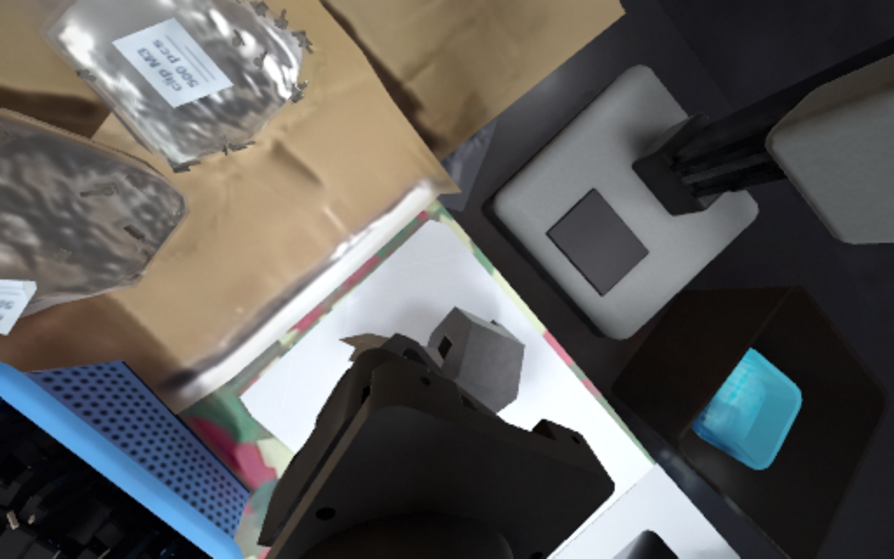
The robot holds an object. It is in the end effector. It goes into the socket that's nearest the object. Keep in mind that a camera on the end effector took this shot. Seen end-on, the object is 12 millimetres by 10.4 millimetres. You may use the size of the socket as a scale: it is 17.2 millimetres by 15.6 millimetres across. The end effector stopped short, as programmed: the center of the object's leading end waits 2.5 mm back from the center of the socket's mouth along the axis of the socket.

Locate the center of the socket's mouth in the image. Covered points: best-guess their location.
[442, 351]

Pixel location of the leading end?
[435, 363]

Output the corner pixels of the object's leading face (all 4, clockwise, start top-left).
[437, 349], [444, 361], [433, 377], [427, 364]

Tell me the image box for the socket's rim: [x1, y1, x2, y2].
[432, 334, 452, 370]

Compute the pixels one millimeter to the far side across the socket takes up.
0.7

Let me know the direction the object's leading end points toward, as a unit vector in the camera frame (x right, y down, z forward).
[0.76, 0.32, 0.56]

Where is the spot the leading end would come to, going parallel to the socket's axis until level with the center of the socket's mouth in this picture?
[439, 364]

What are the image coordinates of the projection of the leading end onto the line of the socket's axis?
[438, 350]

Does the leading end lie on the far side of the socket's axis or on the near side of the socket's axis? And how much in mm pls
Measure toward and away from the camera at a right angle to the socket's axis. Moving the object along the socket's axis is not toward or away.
Can't tell exactly from this view: probably between 4.0 mm to the near side and 7.0 mm to the far side. A closer look or another angle would help.

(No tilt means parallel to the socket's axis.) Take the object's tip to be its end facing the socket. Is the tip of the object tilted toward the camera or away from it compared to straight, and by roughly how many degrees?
Away from the camera, 13°

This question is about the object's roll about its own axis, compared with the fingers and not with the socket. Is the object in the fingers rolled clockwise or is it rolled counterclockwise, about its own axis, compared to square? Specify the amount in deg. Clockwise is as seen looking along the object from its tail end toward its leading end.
Hard to tell from this view: probably between 26 degrees clockwise and 12 degrees counterclockwise. A closer look or another angle would help.

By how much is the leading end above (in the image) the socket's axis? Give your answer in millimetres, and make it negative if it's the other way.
-7.5

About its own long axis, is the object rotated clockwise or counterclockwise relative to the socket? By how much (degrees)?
Unclear from this view: probably between 30 degrees clockwise and 8 degrees counterclockwise. A closer look or another angle would help.

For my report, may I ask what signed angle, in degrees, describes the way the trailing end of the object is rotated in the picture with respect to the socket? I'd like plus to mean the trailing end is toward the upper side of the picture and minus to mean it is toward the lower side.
-7°
